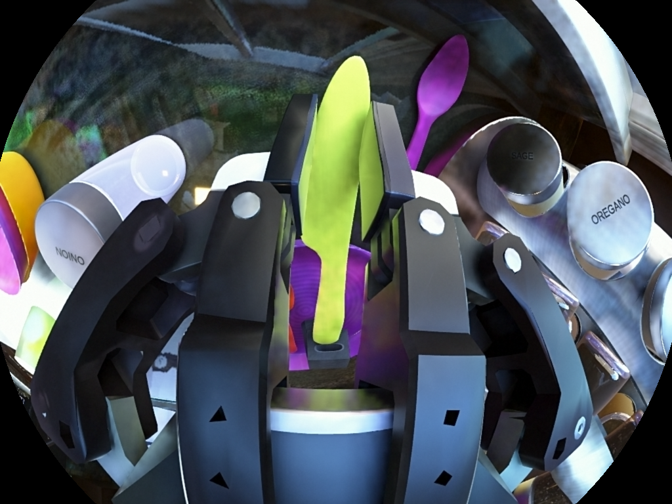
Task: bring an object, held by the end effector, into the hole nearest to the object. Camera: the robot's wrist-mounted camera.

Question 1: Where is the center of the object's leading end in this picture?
(325, 342)
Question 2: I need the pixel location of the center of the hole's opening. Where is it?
(329, 347)
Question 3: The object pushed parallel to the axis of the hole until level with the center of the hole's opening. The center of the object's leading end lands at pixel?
(325, 346)
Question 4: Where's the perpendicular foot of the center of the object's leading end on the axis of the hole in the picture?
(329, 343)
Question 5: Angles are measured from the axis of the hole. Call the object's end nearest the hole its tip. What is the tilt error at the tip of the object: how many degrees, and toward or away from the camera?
6° toward the camera
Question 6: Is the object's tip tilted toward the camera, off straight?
Yes.
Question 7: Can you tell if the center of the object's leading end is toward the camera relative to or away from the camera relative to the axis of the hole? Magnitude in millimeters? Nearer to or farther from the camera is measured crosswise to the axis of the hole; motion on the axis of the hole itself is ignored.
0 mm
